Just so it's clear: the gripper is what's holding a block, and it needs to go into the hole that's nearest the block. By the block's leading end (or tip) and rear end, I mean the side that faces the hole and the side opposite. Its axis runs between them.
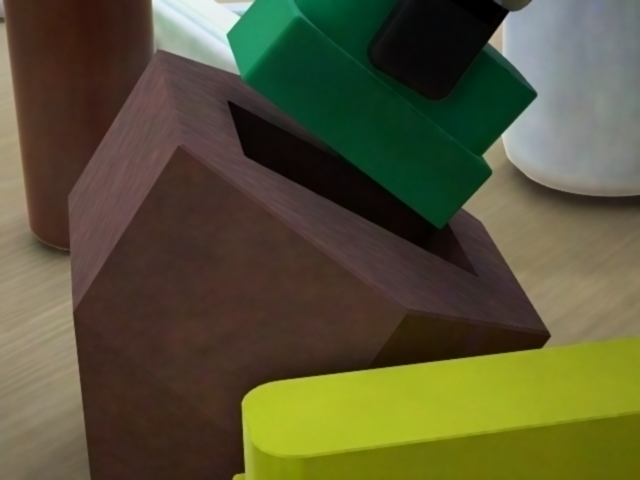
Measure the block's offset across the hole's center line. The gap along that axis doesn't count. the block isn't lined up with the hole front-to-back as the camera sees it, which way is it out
back, away from the camera
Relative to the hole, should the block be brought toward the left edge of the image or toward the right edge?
It should be brought toward the right edge.
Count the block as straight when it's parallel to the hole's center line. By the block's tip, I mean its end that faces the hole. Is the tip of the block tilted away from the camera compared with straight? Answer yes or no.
no
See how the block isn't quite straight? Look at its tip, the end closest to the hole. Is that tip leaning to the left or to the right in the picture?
Left
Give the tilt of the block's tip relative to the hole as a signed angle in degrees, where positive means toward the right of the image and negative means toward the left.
-8°
